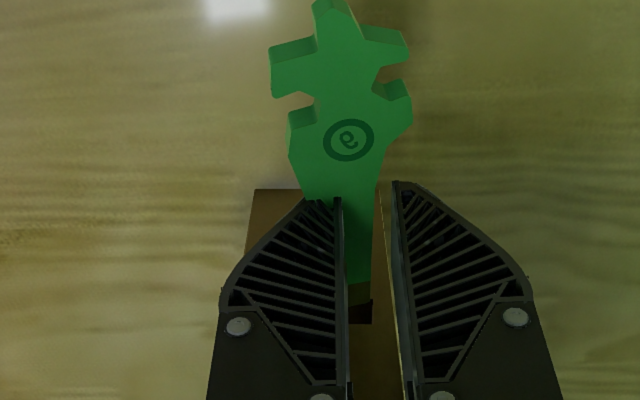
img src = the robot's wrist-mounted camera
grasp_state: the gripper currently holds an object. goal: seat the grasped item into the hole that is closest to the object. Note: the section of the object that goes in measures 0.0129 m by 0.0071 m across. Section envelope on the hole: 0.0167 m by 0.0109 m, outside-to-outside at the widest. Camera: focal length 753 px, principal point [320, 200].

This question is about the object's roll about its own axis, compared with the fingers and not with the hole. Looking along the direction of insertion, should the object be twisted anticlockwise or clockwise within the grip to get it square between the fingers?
clockwise
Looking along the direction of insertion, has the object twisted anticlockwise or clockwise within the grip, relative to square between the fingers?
anticlockwise
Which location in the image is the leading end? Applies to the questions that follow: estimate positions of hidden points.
[342, 299]
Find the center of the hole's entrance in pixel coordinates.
[342, 311]
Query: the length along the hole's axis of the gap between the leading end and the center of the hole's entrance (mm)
4
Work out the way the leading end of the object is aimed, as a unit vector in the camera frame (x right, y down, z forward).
[0.03, 0.77, 0.64]
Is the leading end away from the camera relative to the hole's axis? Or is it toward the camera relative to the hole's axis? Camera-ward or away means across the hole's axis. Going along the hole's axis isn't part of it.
toward
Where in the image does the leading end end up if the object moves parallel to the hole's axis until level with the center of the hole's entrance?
[342, 312]
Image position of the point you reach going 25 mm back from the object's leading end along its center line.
[341, 229]
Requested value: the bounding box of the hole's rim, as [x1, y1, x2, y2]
[311, 298, 375, 324]
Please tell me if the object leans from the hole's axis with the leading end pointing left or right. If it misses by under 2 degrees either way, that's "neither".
neither
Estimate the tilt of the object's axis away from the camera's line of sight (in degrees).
43
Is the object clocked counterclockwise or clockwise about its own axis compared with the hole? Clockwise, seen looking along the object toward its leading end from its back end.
counterclockwise
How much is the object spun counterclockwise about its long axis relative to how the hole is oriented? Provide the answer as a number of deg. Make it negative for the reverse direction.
8
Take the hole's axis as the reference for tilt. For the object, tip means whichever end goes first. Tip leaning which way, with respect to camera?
Away from the camera.
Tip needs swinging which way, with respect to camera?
Toward the camera.
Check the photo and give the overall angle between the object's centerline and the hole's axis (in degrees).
10
